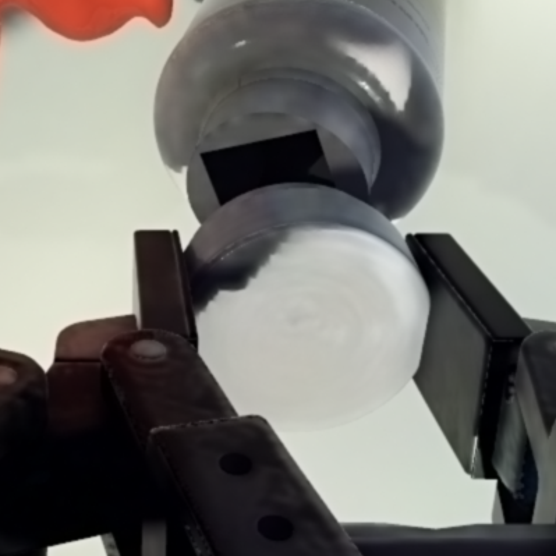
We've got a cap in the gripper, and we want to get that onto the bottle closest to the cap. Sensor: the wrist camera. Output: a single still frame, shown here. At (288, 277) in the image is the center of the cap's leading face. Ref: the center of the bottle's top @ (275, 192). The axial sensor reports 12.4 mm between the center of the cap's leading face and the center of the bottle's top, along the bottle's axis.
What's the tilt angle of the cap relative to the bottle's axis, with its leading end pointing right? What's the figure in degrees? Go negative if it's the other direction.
-16
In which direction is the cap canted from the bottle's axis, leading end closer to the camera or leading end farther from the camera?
farther
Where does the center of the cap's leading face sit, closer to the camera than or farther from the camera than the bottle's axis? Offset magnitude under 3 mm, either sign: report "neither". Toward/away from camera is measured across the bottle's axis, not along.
farther
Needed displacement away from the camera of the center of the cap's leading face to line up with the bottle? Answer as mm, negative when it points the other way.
-8
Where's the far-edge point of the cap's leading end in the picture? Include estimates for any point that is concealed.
(268, 364)
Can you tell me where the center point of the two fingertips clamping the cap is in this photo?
(285, 284)
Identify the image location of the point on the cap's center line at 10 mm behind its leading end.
(297, 313)
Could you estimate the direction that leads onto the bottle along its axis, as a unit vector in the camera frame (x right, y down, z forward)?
[0.29, -0.49, 0.82]
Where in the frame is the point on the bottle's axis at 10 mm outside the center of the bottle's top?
(265, 224)
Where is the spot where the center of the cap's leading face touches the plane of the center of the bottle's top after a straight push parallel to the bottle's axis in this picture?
(298, 235)
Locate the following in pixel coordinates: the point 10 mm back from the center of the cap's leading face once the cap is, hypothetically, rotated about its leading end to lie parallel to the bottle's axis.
(279, 315)
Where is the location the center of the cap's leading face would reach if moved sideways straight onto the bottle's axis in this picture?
(263, 232)
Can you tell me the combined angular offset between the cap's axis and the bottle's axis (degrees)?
17
